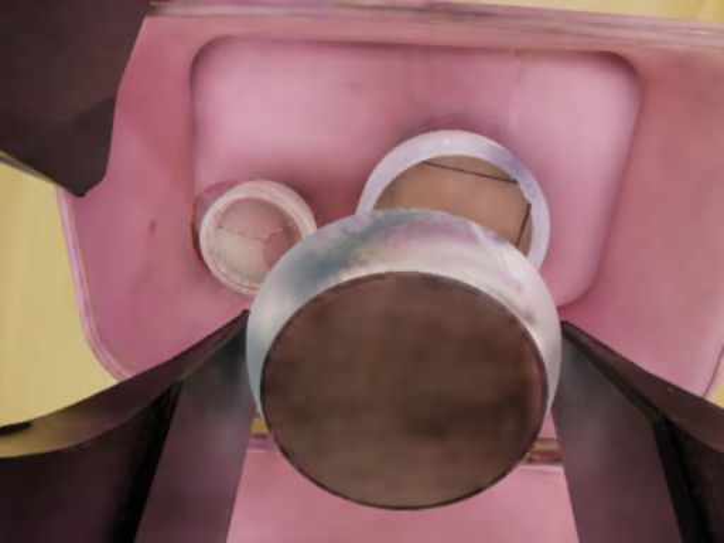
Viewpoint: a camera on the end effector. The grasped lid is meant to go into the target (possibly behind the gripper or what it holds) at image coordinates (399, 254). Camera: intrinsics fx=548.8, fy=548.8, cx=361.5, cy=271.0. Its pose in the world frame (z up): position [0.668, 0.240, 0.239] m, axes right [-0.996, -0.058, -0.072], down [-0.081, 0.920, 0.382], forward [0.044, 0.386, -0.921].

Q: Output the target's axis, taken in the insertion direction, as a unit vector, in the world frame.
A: [0.00, 0.00, -1.00]
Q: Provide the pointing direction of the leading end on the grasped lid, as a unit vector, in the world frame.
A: [0.02, -0.01, -1.00]
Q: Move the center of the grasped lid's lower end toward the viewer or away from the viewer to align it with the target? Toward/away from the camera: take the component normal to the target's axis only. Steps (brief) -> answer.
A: Leading end at (400, 358), target at (399, 254)
Gap along the axis ≈ 23.2 mm
Pushed straight in, it lands at (401, 315)
Its miss has a component of 60.6 px away from the viewer
Scale that way ≈ 3.33 px/mm
Offset = 60.6 / 3.33 = 18.2 mm
Final answer: toward
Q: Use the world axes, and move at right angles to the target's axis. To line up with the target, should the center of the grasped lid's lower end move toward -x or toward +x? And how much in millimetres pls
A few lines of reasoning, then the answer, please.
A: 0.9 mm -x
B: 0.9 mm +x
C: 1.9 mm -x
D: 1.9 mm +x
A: Move to the right ≈ -0.6 mm, along [-1.00, -0.07, 0.00]
Move away from the viewer ≈ -18.2 mm, along [-0.07, 1.00, 0.00]
x: -0.6 × -1.0 + -18.2 × -0.07 = 1.9 mm
Final answer: D
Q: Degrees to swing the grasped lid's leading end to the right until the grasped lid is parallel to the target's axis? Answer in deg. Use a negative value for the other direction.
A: 1
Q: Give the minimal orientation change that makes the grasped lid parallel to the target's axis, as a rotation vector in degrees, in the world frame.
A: [0, 1, 0]
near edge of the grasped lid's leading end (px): (403, 207)
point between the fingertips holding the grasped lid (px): (401, 313)
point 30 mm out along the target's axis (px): (398, 303)
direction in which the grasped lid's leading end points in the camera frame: [0.05, -0.39, 0.92]
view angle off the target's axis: 21 degrees
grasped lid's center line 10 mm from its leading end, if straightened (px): (400, 382)
